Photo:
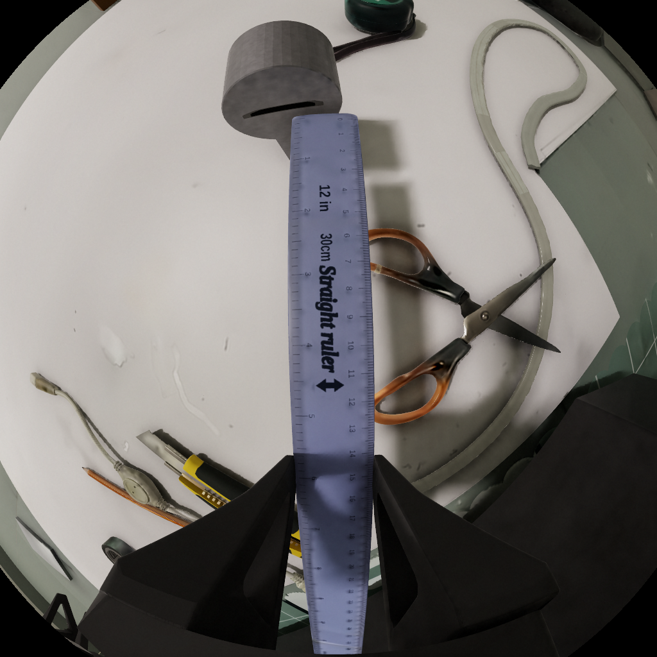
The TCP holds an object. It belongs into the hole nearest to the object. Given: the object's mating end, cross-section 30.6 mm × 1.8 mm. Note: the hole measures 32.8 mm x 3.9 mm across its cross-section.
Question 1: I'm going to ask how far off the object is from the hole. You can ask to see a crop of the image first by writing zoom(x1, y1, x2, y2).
zoom(230, 70, 470, 310)
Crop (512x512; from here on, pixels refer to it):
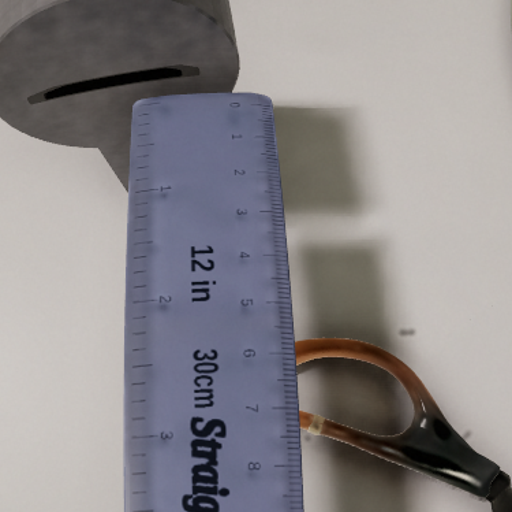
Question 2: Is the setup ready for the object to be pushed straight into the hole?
Not yet. Swing the object's tail end 4° right and 6° to the far side, pivoting on its leading end. Move the object 20 mm left and 3 mm to the far side. Then push it straight in.
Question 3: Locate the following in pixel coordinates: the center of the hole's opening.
(111, 81)
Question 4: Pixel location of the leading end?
(201, 94)
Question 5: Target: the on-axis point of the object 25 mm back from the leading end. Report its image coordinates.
(204, 175)
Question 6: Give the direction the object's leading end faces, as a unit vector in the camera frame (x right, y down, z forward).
[-0.03, -1.00, 0.04]
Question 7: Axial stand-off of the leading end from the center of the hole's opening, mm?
10 mm
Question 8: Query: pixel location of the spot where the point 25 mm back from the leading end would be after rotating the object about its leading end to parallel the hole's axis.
(212, 183)
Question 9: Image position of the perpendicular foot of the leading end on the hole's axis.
(112, 110)
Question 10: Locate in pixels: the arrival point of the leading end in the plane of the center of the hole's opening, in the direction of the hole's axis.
(198, 65)
